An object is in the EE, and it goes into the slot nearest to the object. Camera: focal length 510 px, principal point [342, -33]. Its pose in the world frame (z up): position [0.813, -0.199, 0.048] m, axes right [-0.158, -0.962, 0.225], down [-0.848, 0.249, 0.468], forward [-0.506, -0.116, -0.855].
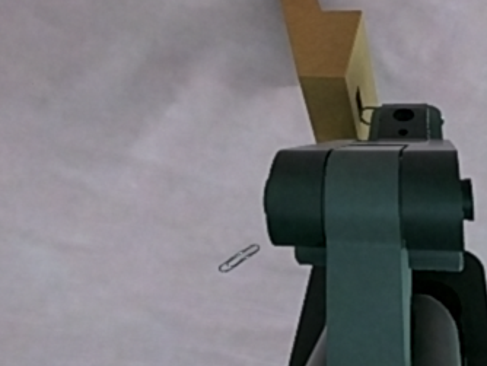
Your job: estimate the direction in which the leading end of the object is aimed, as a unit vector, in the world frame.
[0.00, 0.91, -0.42]

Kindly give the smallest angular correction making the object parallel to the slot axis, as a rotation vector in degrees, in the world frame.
[1, 0, 0]

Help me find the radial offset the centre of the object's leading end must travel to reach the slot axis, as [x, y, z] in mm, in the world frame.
[-1.8, -2.8, -6.2]

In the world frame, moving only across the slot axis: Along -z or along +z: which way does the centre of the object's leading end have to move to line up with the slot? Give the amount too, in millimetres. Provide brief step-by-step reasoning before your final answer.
Move toward the bottom of the picture ≈ -3.8 mm, along [-0.68, 0.30, 0.67]
Move to the far side ≈ 5.9 mm, along [-0.74, -0.28, -0.62]
z: -3.8 × 0.67 + 5.9 × -0.62 = -6.2 mm
So: -z, 6.2 mm

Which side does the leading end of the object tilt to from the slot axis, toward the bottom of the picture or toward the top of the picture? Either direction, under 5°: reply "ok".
ok

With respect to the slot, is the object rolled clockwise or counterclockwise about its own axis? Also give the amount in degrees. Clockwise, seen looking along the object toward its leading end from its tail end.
Unclear from this view: probably between 32° clockwise and 3° clockwise. A closer look or another angle would help.

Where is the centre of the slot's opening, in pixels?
[359, 104]

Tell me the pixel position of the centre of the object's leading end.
[358, 115]

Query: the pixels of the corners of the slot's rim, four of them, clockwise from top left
[358, 83], [363, 110], [360, 124], [355, 97]

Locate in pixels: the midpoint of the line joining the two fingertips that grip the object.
[407, 137]

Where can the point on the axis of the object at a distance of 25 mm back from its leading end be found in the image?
[433, 119]

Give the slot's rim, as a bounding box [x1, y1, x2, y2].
[355, 83, 363, 124]

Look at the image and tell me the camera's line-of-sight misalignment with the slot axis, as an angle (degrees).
78°

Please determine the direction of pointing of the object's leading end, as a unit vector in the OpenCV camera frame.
[-0.97, 0.03, 0.25]

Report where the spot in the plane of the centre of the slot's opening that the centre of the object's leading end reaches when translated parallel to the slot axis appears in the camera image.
[355, 115]
